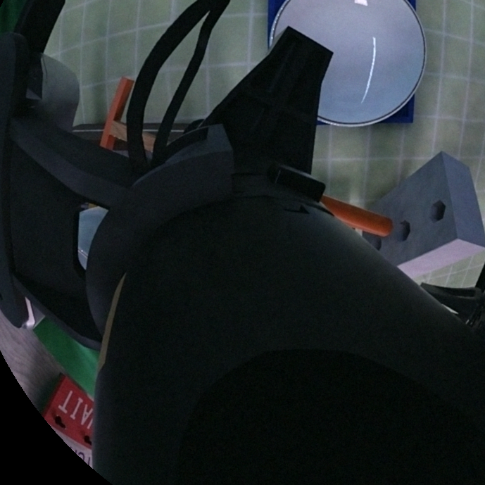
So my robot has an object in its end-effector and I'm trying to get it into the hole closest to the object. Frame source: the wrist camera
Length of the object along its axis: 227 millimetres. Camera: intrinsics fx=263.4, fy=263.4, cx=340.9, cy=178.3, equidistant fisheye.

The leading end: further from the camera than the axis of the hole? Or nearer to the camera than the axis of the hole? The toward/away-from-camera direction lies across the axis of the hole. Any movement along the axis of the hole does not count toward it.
Further
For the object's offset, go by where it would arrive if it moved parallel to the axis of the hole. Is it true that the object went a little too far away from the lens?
Yes
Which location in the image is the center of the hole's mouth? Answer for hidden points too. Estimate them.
(402, 231)
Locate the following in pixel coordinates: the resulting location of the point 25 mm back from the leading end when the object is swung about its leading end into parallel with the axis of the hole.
(362, 219)
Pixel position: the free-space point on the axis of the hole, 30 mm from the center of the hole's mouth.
(373, 222)
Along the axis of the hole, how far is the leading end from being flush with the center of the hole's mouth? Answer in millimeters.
9.4 mm
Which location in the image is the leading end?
(386, 226)
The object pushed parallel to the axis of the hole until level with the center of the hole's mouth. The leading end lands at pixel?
(394, 229)
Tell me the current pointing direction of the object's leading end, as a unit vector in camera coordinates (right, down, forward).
[0.81, 0.33, 0.48]
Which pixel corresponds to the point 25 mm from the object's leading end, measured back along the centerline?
(364, 219)
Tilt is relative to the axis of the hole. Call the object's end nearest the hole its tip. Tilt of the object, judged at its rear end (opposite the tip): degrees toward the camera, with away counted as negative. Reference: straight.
8.6°
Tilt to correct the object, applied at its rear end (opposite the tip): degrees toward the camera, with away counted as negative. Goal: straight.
-8.6°
